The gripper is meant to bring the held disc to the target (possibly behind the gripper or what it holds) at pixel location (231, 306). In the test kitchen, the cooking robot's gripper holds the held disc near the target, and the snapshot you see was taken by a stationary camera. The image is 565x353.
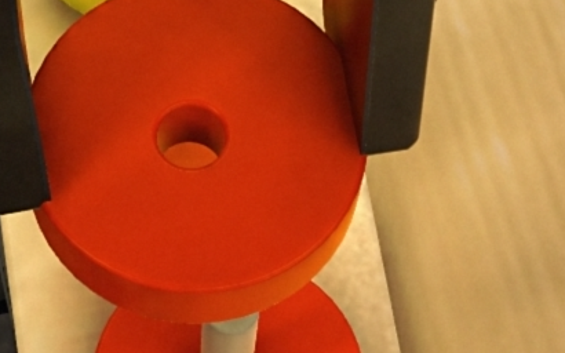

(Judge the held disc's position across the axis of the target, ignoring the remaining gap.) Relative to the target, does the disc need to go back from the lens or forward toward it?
Forward toward the lens, 7.3 mm.
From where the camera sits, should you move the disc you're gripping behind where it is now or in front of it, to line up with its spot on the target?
In front
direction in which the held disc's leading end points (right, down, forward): [0.01, 0.35, 0.94]
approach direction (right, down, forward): [0.01, 0.33, 0.94]
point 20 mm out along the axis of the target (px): x=236, y=248
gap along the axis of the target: 24.5 mm
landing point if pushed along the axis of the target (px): x=190, y=246
